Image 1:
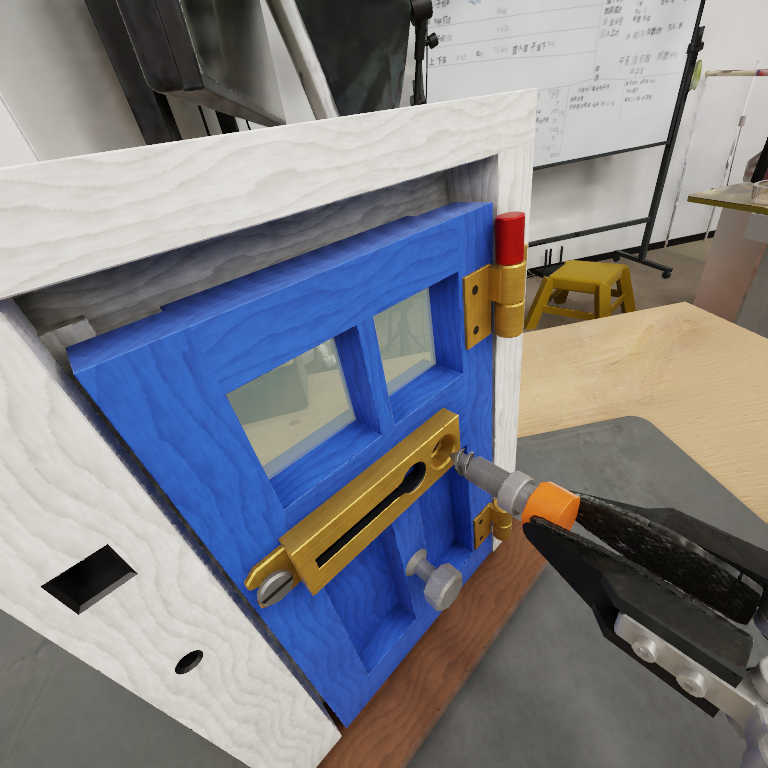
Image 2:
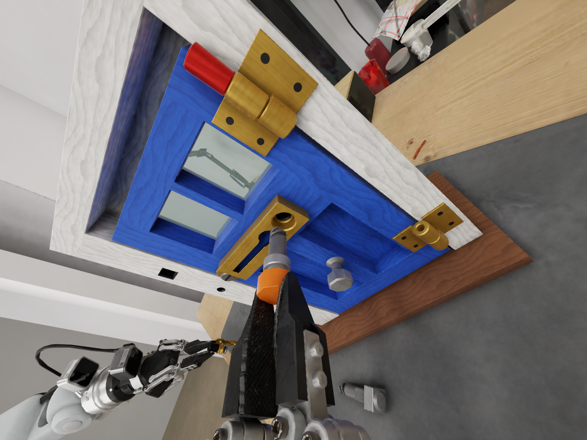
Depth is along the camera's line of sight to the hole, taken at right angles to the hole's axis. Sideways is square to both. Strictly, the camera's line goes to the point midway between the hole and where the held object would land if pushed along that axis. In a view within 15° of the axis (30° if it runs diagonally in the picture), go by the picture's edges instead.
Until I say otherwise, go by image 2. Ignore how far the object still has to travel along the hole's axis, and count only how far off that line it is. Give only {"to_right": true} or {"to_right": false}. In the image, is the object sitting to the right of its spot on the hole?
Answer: {"to_right": false}

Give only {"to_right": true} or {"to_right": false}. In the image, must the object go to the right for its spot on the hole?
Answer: {"to_right": true}

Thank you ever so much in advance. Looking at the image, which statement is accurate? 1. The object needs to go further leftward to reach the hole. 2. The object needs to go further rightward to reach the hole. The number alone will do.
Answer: 2

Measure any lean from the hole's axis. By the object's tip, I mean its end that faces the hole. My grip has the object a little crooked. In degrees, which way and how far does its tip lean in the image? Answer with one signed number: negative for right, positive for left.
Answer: -3°

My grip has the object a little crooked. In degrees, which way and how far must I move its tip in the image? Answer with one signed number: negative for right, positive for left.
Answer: 3°

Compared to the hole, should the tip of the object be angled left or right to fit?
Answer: Left.

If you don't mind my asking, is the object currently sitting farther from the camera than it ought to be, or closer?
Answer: closer
